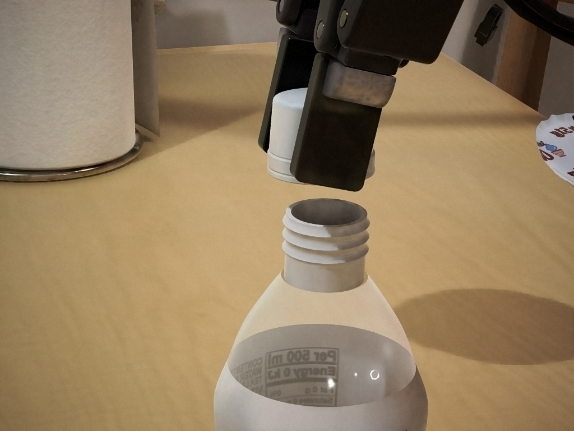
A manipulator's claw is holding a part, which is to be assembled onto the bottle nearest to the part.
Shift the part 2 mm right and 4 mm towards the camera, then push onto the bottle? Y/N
No. Tilt the part's rear end 4° towards the camera, pivoting on its leading end. Then make that move, and guide it straight on.
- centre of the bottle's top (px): (326, 212)
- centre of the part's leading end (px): (321, 171)
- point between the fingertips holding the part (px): (307, 169)
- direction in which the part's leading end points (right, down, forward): [0.00, 0.96, 0.28]
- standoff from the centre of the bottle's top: 12 mm
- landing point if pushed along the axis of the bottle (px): (319, 208)
